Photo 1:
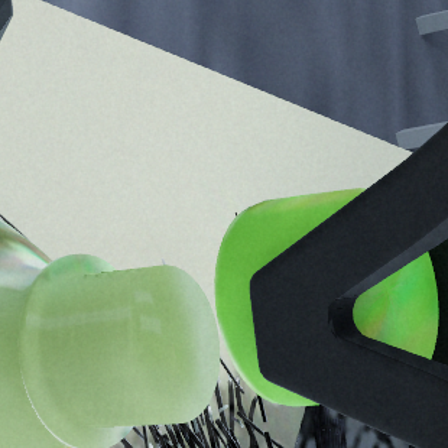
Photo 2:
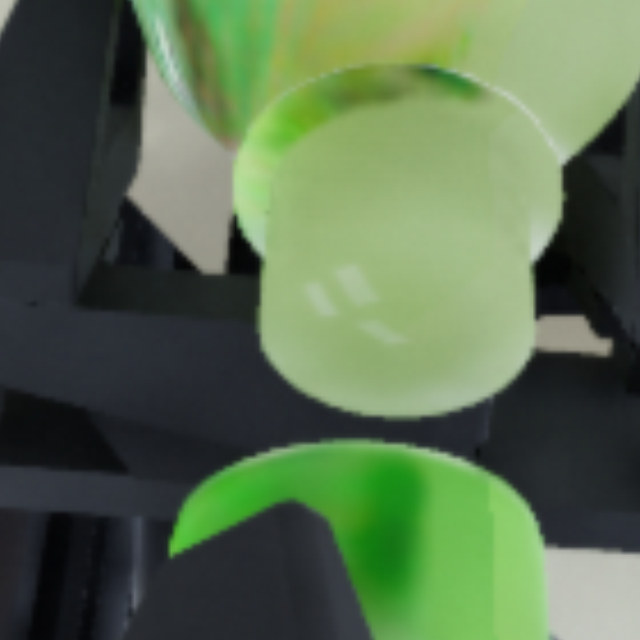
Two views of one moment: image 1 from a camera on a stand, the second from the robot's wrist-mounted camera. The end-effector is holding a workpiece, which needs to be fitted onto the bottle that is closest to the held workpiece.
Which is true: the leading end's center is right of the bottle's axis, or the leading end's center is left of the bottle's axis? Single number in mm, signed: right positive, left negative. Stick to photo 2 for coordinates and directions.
-3.0
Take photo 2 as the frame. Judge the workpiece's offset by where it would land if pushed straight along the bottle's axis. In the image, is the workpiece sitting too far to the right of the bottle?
No
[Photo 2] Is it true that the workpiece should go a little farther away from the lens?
No
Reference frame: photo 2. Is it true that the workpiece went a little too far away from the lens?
Yes
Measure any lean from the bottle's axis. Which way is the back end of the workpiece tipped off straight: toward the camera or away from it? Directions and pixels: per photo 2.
The back end is tipped away from the camera.
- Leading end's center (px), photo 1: [276, 303]
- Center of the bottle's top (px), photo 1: [174, 343]
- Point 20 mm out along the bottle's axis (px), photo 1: [282, 332]
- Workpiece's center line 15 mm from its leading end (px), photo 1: [362, 291]
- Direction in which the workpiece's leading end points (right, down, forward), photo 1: [-0.74, 0.19, 0.64]
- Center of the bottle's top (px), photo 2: [397, 334]
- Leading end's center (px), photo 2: [358, 543]
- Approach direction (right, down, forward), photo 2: [-0.01, -0.80, 0.59]
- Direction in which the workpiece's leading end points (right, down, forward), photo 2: [-0.01, -0.82, 0.57]
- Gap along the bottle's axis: 19.7 mm
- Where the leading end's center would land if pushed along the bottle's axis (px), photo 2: [363, 356]
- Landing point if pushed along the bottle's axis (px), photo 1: [170, 316]
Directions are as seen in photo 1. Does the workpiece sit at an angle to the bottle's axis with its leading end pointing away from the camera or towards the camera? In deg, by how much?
Away, 1 deg
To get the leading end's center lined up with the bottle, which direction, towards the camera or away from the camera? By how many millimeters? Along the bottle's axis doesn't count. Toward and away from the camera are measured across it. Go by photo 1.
Away, 0.2 mm
